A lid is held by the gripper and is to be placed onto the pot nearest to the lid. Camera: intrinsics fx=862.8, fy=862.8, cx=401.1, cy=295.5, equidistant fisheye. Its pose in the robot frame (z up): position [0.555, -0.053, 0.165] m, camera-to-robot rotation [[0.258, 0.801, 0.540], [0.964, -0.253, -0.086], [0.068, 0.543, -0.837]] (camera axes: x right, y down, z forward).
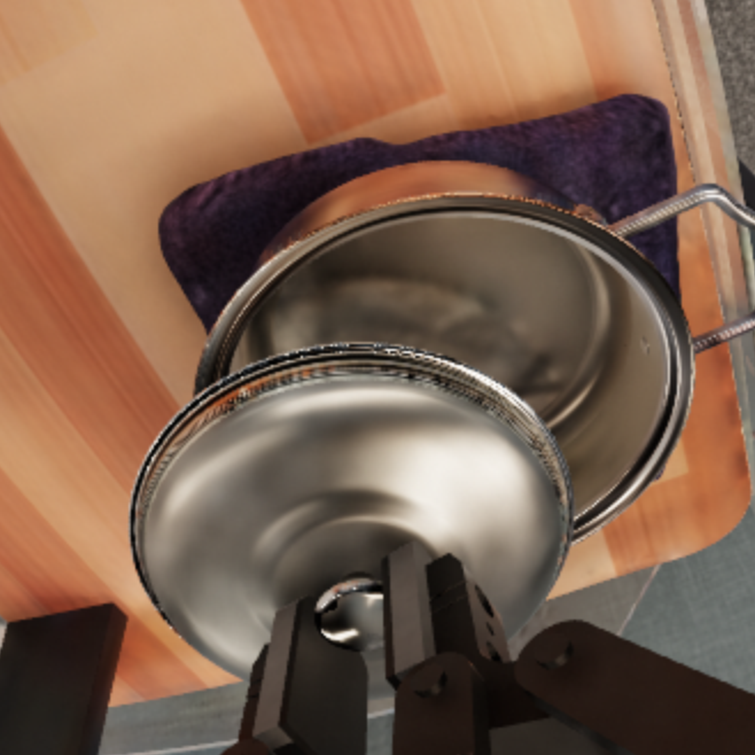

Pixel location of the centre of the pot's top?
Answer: x=449, y=418

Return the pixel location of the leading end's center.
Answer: x=354, y=545

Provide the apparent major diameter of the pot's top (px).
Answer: 483

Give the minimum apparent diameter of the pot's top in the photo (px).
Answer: 366

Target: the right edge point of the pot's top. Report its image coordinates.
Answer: x=683, y=392

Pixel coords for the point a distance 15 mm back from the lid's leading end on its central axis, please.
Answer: x=358, y=594

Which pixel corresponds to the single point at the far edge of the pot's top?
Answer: x=455, y=572

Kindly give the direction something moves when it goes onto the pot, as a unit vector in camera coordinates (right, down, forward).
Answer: [-0.07, -0.54, 0.84]

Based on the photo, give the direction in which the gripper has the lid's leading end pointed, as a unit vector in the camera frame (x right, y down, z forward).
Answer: [-0.10, -0.37, 0.92]

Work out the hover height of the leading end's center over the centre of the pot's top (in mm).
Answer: 11

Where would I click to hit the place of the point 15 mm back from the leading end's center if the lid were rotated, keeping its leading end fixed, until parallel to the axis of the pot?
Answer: x=356, y=604

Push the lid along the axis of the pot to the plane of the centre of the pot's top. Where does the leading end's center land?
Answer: x=352, y=506

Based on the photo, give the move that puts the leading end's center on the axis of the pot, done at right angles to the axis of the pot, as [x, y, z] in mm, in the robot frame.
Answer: [-17.6, 24.9, 0.0]

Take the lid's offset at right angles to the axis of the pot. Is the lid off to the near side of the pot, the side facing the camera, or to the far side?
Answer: far

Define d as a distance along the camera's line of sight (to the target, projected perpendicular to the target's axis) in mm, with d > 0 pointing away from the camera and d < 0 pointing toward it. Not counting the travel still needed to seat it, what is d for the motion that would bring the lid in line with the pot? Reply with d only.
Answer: -22

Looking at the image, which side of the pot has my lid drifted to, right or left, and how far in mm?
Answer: Left, 21 mm

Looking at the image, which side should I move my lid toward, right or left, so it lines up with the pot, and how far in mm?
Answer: Right, 21 mm

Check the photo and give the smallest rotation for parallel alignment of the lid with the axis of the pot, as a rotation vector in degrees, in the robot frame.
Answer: [5, 10, 0]

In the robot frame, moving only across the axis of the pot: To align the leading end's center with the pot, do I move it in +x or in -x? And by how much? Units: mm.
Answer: 18 mm -x

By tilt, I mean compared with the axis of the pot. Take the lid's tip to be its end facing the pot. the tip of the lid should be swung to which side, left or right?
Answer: right

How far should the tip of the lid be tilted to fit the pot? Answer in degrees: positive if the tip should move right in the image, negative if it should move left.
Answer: +3°

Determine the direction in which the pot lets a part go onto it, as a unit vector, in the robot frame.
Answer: [0.00, 0.00, -1.00]

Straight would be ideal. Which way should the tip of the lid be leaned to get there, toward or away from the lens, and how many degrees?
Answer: Toward the lens, 11°

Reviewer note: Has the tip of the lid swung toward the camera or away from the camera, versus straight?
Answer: The tip has swung 11° away from the camera.
